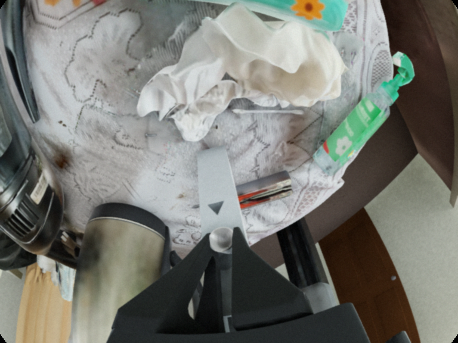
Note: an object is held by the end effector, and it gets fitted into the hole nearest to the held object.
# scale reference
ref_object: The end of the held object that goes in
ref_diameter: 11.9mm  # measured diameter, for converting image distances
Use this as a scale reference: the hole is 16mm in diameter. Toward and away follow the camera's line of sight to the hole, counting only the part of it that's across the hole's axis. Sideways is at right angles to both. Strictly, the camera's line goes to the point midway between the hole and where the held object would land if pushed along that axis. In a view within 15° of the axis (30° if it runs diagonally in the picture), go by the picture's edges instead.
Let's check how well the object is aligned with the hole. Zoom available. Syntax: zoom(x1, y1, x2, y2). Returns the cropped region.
zoom(180, 210, 280, 310)
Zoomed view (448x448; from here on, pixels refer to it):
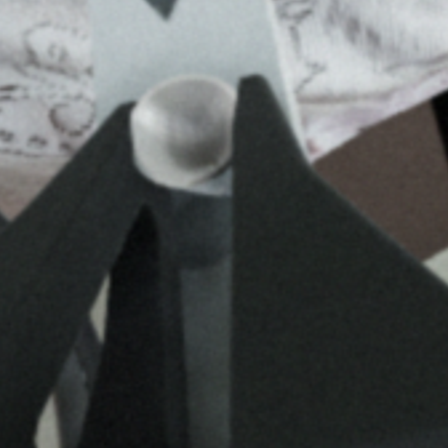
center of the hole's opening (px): [194, 216]
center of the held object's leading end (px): [219, 177]
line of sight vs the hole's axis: 24°
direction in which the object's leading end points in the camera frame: [0.21, 0.67, 0.71]
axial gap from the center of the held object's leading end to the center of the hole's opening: 0.6 mm
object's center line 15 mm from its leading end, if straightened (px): [194, 134]
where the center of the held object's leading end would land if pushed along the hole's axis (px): [219, 178]
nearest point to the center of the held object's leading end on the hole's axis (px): [193, 215]

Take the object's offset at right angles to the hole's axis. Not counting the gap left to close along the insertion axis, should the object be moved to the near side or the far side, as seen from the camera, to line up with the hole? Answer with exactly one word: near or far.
near

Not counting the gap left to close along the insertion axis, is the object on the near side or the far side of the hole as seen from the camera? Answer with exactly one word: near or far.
far

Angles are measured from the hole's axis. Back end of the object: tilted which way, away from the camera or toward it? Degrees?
Toward the camera, 2°

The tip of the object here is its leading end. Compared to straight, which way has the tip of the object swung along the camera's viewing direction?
Away from the camera

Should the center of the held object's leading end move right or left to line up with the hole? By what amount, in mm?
left, 6.0 mm

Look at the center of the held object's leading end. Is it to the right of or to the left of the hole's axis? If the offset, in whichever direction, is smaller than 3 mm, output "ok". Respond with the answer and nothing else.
right
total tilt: 3°
